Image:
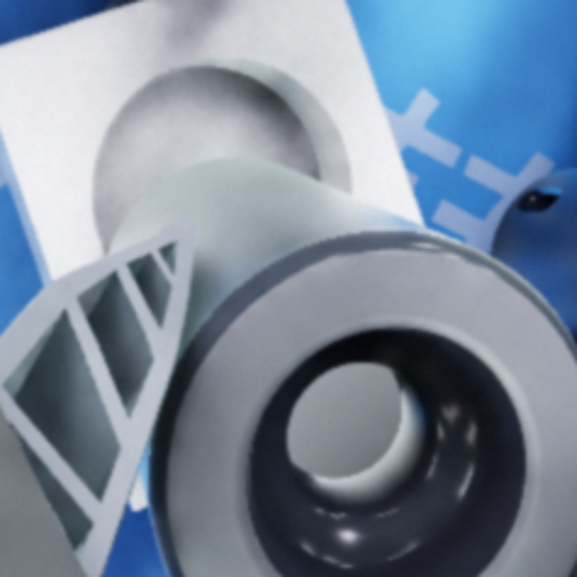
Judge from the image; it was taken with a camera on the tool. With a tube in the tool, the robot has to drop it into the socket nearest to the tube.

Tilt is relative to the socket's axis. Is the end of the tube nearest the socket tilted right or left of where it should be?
right
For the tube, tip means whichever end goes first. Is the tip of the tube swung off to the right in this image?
Yes.
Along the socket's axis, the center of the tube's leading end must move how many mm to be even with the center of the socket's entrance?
Can't tell exactly from nearly end-on: probably 0 to 17 mm. A look from the side would settle it.
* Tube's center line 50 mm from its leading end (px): (281, 344)
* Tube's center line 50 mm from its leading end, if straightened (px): (307, 315)
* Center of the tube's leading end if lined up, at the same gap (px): (235, 191)
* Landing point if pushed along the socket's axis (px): (224, 283)
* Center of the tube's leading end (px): (233, 287)
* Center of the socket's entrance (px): (225, 190)
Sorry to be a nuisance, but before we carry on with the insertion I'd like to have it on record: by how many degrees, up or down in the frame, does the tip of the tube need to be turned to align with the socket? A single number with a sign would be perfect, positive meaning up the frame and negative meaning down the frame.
-5°
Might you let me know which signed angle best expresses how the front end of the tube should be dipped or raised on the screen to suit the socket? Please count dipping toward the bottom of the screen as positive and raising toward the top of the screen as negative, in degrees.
+5°
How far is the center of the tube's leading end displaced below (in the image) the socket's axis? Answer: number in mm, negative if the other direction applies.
19.0
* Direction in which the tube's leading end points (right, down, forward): [-0.19, 0.01, 0.98]
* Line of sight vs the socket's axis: 13°
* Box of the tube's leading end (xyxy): [102, 156, 360, 418]
